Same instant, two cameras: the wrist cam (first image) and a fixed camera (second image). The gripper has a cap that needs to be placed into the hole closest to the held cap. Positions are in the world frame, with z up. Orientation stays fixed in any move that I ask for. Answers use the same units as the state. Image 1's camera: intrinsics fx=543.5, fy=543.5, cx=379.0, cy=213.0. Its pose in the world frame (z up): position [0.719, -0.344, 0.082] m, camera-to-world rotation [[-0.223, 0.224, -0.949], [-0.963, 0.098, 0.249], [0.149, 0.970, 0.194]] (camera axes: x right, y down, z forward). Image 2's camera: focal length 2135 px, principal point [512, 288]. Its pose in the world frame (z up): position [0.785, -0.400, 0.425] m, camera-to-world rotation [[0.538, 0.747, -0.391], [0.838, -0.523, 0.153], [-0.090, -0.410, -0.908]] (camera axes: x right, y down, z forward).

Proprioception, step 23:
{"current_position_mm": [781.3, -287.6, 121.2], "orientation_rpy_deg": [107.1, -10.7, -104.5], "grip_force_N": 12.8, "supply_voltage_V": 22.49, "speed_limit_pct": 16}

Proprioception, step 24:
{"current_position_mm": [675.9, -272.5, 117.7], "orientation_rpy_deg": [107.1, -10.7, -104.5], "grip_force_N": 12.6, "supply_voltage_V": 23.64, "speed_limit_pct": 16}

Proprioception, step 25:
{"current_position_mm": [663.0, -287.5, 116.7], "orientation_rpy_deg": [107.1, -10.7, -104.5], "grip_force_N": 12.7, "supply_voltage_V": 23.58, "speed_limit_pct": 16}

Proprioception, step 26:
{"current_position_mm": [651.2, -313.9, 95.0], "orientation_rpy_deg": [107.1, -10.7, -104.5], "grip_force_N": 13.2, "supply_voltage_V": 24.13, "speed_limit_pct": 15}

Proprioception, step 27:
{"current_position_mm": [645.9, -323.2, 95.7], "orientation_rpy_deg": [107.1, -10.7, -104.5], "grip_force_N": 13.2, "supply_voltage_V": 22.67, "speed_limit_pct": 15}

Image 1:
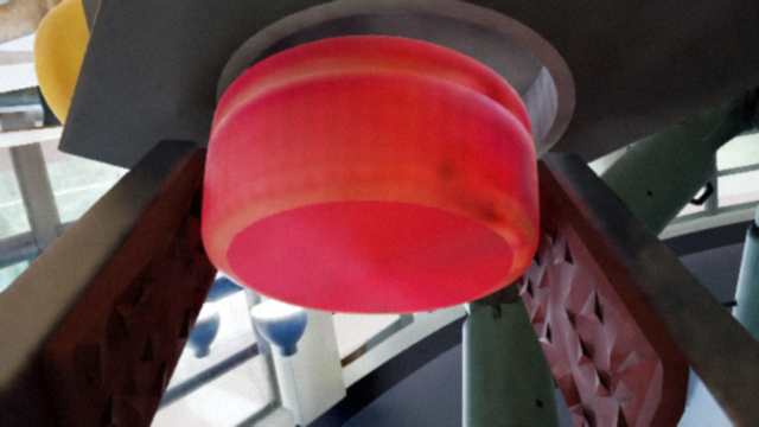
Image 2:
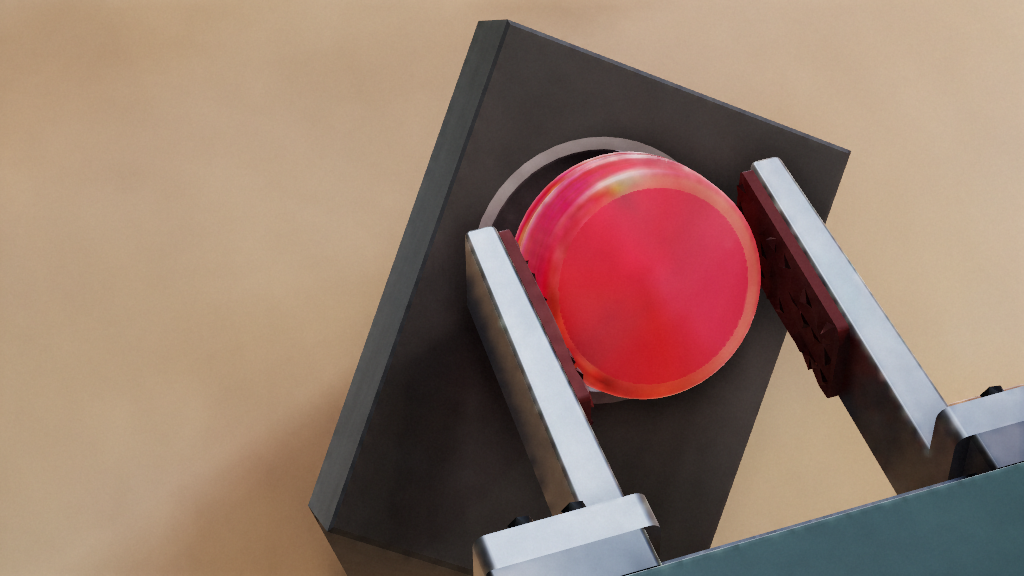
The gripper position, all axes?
[645.9, -323.2, 95.7]

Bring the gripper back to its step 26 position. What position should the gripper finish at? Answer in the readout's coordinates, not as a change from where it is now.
[651.2, -313.9, 95.0]

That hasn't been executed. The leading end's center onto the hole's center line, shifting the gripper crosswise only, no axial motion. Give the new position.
[645.2, -326.0, 96.2]
